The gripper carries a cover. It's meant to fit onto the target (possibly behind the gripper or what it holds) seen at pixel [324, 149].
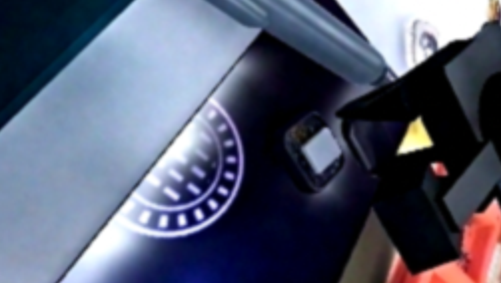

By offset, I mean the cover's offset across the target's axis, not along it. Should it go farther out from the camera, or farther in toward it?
Farther in toward the camera, 3.0 mm.
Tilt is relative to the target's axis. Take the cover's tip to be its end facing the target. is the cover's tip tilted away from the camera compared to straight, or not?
no
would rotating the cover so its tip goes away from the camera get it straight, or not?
yes
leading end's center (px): [366, 139]
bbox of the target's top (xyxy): [304, 126, 343, 174]
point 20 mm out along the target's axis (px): [354, 144]
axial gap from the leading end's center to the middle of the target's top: 26.5 mm
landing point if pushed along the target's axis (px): [328, 146]
